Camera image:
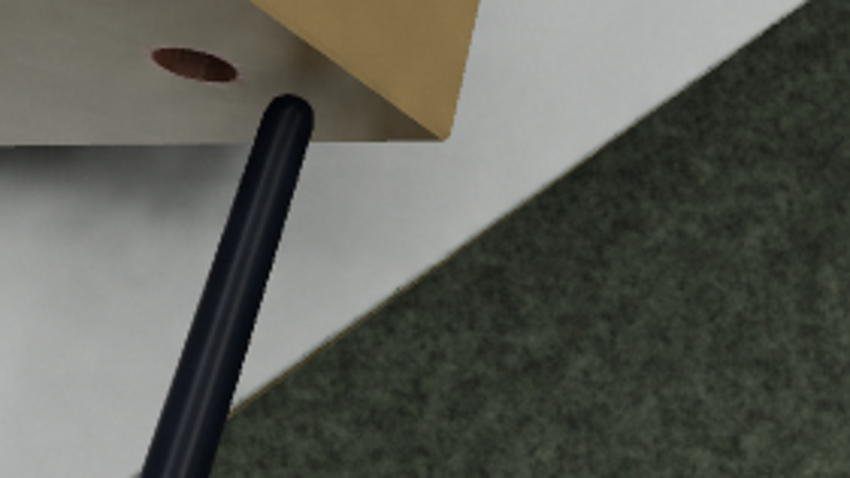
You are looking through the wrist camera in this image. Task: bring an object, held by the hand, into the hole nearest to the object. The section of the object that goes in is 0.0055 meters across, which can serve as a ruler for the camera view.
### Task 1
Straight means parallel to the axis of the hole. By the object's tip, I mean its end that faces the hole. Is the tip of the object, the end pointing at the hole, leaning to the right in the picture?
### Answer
Yes
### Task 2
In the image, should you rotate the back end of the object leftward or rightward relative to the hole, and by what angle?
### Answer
Rightward, 5°
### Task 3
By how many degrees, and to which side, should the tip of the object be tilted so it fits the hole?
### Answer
5° to the left
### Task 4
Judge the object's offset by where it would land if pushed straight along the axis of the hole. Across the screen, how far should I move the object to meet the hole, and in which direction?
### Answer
8.7 mm to the left
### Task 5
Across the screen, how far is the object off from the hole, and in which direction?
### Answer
8.7 mm to the right
